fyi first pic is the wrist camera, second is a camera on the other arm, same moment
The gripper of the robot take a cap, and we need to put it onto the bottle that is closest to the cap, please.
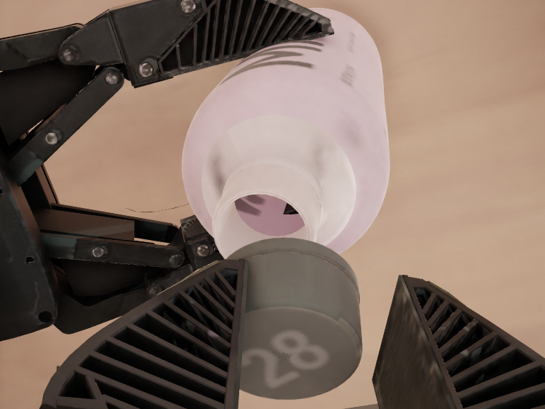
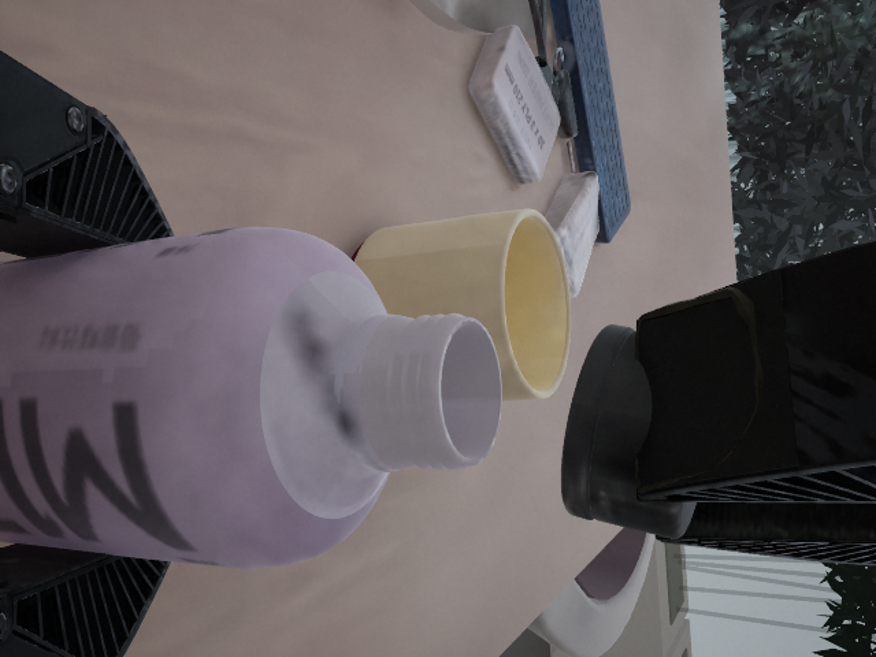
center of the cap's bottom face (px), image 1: (285, 290)
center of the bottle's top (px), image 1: (262, 235)
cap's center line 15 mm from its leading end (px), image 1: (284, 348)
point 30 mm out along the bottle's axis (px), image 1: (236, 312)
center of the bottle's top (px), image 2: (472, 391)
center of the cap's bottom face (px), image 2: (591, 418)
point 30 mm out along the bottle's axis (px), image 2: (659, 388)
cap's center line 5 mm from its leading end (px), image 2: (622, 425)
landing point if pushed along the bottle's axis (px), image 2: (491, 418)
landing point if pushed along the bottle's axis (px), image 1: (294, 248)

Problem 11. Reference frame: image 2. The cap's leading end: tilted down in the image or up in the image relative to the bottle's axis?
up

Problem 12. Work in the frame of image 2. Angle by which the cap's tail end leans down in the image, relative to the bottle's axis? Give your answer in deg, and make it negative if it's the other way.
12.5

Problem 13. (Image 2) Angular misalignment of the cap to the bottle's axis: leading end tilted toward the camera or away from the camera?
toward

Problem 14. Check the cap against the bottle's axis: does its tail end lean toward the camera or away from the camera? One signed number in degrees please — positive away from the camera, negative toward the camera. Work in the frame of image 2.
4.4

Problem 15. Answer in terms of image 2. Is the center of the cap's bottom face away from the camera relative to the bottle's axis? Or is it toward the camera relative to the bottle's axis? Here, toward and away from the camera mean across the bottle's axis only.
away

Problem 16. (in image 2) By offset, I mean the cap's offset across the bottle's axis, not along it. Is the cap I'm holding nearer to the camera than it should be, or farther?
It's farther than it should be.

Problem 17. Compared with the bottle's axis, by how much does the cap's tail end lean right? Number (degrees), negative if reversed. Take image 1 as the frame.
9.1

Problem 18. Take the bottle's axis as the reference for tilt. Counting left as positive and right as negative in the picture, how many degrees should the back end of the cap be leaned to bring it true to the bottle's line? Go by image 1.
9.1°

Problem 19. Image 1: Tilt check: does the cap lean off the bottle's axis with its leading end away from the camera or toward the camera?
toward
